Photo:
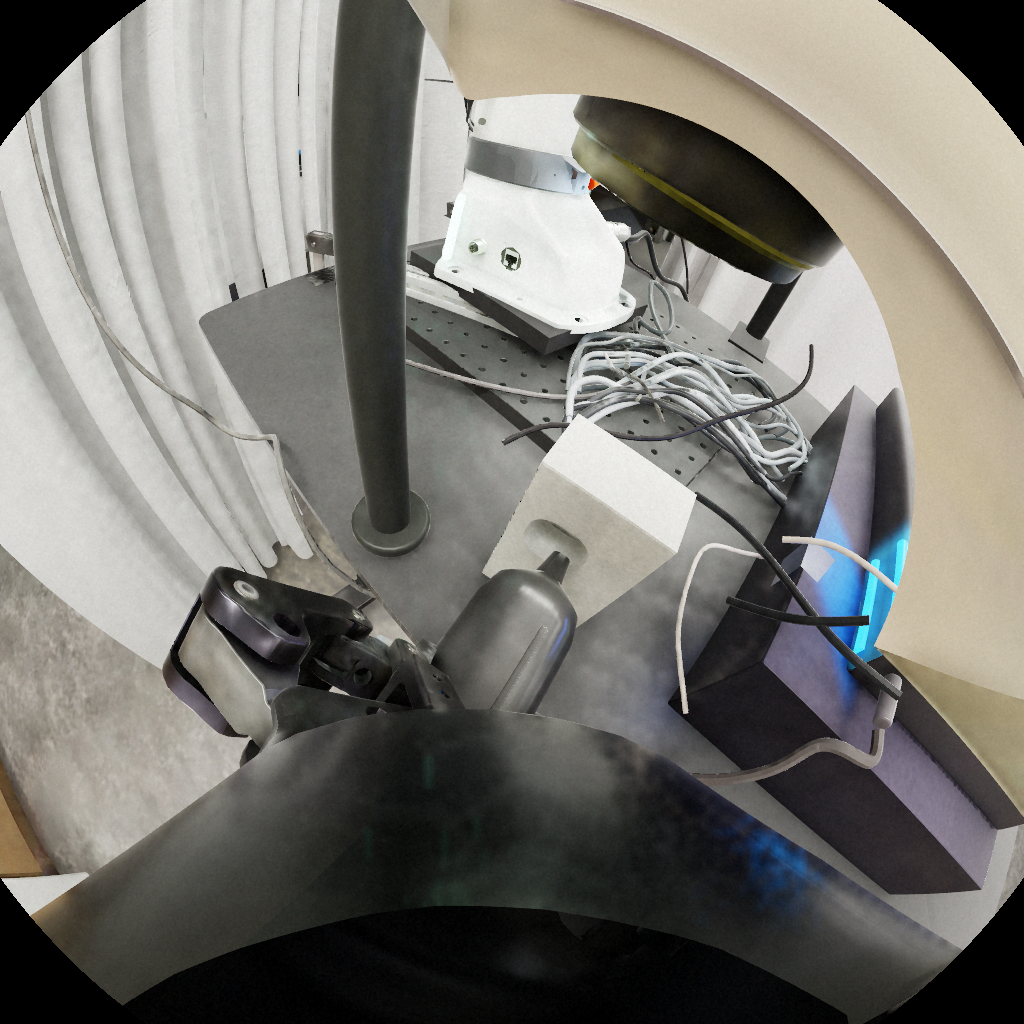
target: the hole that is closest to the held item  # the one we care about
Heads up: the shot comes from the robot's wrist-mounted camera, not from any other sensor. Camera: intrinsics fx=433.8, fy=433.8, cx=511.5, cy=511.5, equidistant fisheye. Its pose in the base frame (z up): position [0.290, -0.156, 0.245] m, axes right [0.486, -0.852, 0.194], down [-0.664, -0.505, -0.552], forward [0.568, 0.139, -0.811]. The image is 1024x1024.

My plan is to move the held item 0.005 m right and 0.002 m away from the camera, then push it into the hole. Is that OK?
No. That move goes the wrong way. Shift the held item 0.005 m left and 0.002 m away from the camera. Then guide it straight in.

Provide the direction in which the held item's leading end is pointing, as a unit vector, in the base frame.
[1.00, -0.01, 0.02]

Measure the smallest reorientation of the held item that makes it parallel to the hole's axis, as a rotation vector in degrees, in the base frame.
[0, 1, 0]

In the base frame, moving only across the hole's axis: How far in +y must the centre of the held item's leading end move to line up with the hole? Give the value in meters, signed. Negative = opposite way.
0.005

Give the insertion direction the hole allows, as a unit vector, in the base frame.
[1.00, -0.01, 0.00]
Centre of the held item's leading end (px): (560, 558)
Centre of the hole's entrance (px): (554, 546)
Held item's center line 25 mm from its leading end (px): (534, 600)
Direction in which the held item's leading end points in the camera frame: [0.50, -0.67, 0.55]
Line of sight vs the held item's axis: 58°
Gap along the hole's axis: 0.006 m
